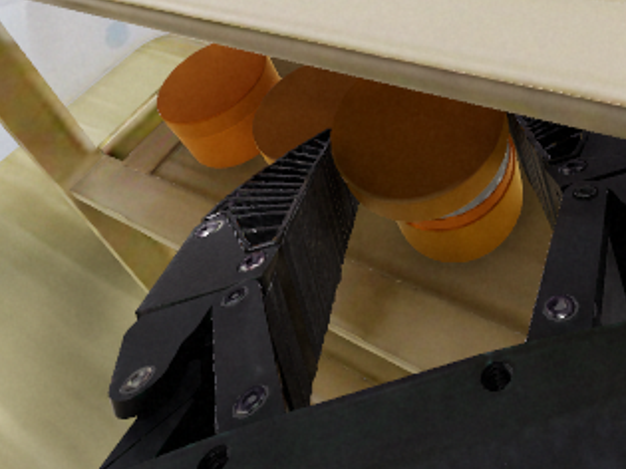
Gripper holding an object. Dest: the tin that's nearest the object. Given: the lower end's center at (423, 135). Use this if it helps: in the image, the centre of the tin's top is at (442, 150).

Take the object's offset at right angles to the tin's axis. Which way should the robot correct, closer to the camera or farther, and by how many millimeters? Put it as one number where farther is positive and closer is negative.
+16.7 mm

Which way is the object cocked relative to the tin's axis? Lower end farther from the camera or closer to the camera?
farther

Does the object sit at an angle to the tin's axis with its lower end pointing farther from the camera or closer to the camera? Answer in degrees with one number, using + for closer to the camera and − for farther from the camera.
-2

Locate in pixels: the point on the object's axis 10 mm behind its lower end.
(416, 115)

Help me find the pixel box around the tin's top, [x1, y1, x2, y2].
[377, 95, 510, 218]

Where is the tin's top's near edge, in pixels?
(466, 212)

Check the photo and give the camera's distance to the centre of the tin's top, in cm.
20.4 cm

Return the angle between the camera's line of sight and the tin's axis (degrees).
37 deg

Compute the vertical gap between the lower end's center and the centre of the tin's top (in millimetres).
32.9 mm

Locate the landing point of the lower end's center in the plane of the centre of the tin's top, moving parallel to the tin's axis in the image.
(446, 194)

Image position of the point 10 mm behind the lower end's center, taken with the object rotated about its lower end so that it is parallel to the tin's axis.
(416, 114)

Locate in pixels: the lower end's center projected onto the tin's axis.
(421, 91)
